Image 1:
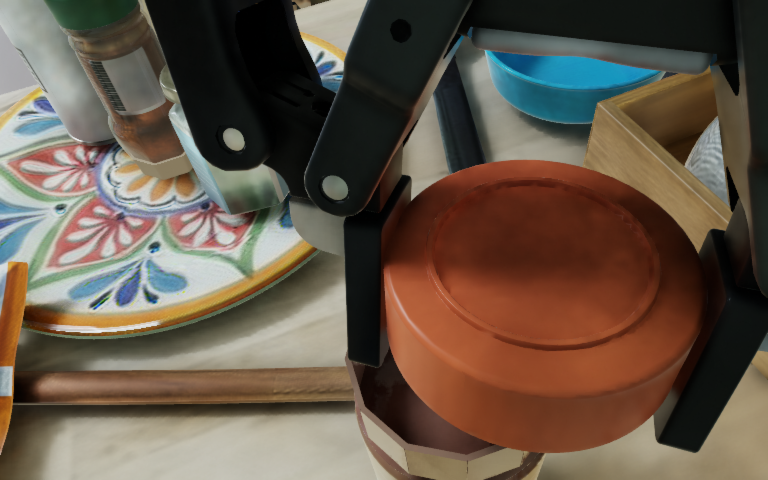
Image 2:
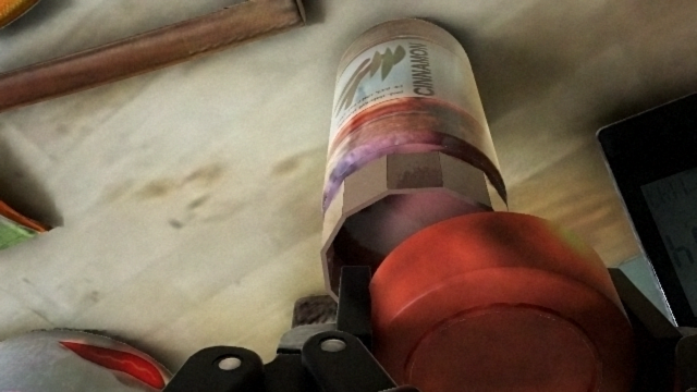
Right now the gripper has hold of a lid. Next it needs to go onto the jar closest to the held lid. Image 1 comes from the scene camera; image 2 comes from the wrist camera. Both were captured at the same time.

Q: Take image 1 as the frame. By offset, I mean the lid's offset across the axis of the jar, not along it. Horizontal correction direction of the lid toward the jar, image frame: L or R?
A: L
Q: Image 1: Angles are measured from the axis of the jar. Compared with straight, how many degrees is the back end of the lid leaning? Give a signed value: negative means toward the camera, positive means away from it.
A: +4.0°
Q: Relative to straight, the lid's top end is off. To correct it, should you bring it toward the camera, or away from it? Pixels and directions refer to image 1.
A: toward
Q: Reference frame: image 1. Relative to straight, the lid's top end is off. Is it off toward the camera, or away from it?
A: away
